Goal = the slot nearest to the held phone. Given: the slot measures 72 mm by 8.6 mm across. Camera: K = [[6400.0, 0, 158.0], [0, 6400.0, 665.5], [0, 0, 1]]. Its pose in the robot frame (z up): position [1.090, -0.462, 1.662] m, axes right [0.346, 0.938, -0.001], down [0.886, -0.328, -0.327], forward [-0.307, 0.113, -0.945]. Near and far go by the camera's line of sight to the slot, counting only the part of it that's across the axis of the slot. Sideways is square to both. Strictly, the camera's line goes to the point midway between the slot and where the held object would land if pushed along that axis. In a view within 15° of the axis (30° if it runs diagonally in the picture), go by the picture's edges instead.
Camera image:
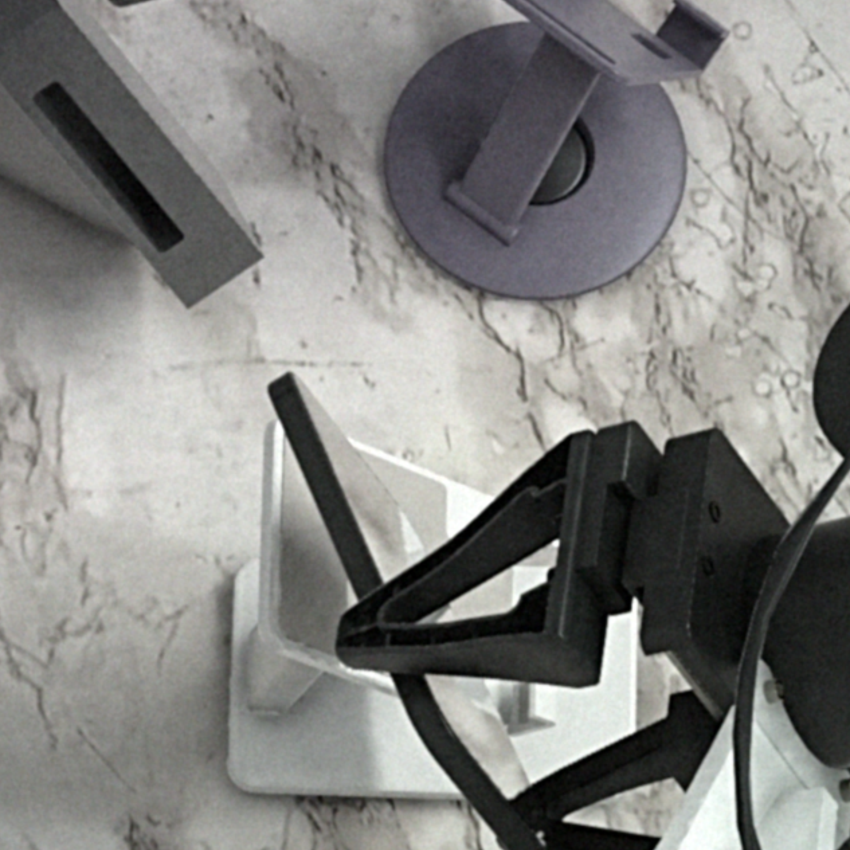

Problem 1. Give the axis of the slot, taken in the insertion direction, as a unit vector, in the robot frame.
[-0.89, 0.00, -0.45]
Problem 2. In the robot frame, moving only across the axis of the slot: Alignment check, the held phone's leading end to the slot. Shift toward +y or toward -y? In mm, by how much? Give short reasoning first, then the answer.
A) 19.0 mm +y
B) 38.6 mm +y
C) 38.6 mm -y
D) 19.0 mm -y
Move to the right ≈ -18.6 mm, along [-0.09, 0.98, 0.18]
Move away from the viewer ≈ -3.7 mm, along [0.44, 0.21, -0.87]
y: -18.6 × 0.98 + -3.7 × 0.21 = -19.0 mm
=> D
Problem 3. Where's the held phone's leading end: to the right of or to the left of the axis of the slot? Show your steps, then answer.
Leading end at (335, 446), slot at (109, 168)
Gap along the axis ≈ 130.4 mm
Pushed straight in, it lands at (175, 145)
Its miss has a component of 69.4 px to the right
Scale that way ≈ 3.74 px/mm
Offset = 69.4 / 3.74 = 18.6 mm
=> right
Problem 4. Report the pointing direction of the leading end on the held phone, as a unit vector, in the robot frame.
[-0.87, 0.06, -0.50]
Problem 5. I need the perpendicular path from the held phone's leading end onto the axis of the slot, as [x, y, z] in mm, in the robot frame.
[0.1, -18.9, -0.2]
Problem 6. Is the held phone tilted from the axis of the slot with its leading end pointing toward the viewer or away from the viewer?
away
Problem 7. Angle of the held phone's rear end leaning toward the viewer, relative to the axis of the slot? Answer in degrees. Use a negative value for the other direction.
+3
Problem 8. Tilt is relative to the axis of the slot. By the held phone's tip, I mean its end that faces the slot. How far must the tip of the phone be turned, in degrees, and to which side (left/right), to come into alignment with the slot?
3 degrees, left
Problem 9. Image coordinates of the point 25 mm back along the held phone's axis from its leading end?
(361, 506)
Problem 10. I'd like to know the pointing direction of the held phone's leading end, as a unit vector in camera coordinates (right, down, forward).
[-0.24, -0.63, 0.74]
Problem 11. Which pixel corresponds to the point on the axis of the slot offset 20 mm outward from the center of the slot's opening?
(132, 212)
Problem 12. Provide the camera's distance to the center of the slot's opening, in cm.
171.8 cm
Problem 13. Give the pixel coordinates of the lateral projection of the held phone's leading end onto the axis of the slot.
(265, 470)
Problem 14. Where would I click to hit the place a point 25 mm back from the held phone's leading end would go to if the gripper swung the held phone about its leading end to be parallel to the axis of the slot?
(368, 507)
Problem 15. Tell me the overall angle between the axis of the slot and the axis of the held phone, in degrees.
5
